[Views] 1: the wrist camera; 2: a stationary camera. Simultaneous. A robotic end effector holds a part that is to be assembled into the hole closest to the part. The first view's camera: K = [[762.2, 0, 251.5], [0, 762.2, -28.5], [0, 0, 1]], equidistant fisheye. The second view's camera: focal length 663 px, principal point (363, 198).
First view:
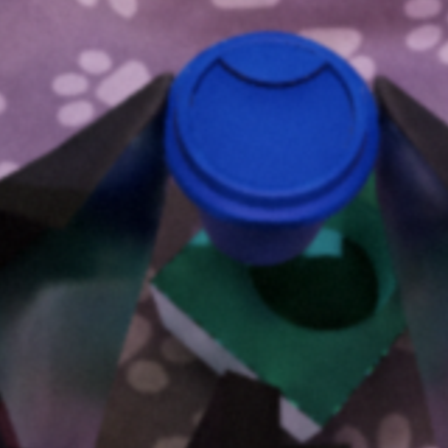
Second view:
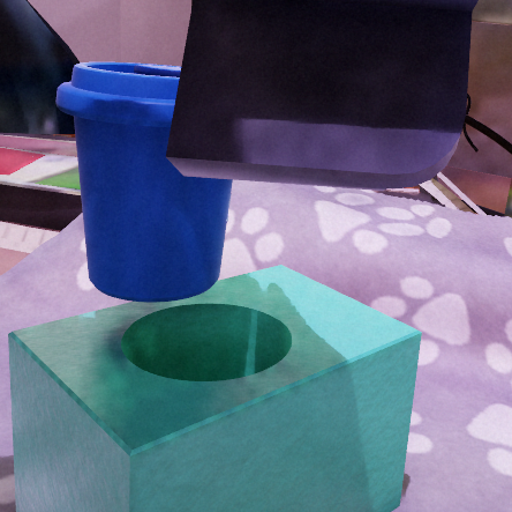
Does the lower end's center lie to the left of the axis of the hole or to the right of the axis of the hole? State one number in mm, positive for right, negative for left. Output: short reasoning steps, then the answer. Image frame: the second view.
Lower end at (155, 279), hole at (209, 337)
Gap along the axis ≈ 7.9 mm
Pushed straight in, it lands at (155, 313)
Its miss has a component of 54.4 px left
Scale that way ≈ 4.85 px/mm
Offset = 54.4 / 4.85 = 11.2 mm
=> -11.2
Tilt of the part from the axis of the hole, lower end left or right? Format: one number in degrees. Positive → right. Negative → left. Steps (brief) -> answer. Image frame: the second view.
Lower end at (155, 279)
30 mm back along its center line: (159, 143)
If it were straight, that would be at (158, 143)
The difference has a component of 1.1 px right
At about 5.08 px/mm, that's 1.1 / 5.08 = 0.2 mm
Its tail end leans asin(0.2 / 30) = 0° that way
=> 0
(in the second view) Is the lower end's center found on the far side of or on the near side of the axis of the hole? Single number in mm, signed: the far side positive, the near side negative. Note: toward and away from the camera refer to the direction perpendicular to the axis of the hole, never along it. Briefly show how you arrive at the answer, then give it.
The second view: lower end at (155, 279), hole at (209, 337)
The first view: lower end at (261, 209), hole at (324, 256)
Let g be the gap along the axis, d the offset away from the second view's camera, and s the offset to the right in the second view
s ≈ -11.2 mm
In the second view it looks 12.4 mm out along the axis: 0.89 g + 0.45 d + 0.02 s = 12.4
In the first view it looks -16.4 mm across the axis (right is positive): -0.62 d + 0.79 s = -16.4
Solving: g = 8.0 mm, d = 12.2 mm
=> 12.2
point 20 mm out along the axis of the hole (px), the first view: (335, 226)
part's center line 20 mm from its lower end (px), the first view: (265, 170)
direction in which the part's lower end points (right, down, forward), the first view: [-0.03, 0.64, 0.77]
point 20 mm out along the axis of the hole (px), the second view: (212, 246)
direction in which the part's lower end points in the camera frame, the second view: [-0.10, 0.97, 0.24]
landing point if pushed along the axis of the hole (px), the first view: (260, 221)
